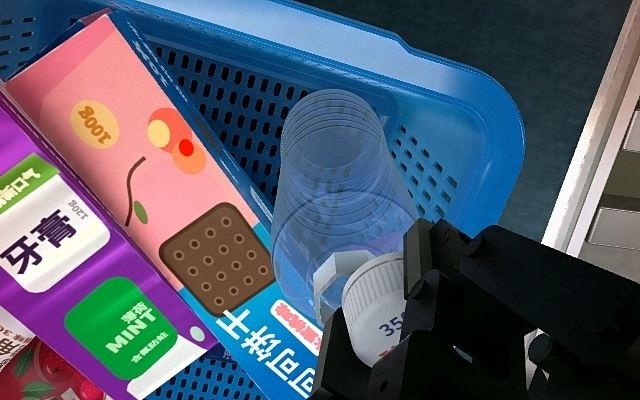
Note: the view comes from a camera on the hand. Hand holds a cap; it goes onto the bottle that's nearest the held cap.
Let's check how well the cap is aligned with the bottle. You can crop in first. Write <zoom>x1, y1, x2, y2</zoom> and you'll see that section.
<zoom>270, 160, 510, 400</zoom>
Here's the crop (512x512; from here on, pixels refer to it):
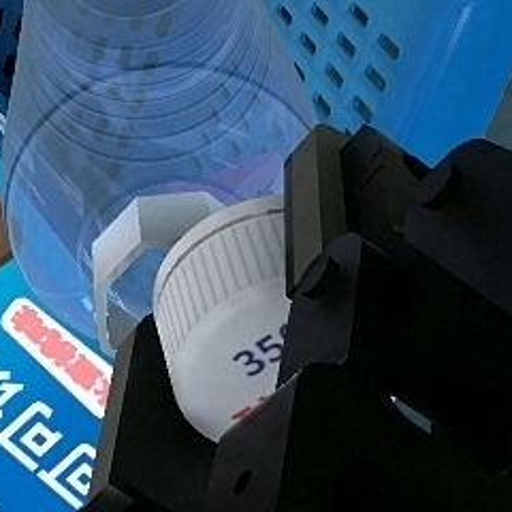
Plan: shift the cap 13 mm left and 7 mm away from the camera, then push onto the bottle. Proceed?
Not yet. Tilt the cap's tail end 4° left and 11° toward the camera, pivoting on its leading end. Then make that move, and push it straight on.
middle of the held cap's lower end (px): [268, 285]
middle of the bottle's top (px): [183, 312]
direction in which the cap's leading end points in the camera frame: [-0.13, -0.55, 0.82]
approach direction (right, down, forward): [-0.03, -0.40, 0.92]
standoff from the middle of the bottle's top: 8 mm
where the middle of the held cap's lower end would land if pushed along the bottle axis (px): [260, 255]
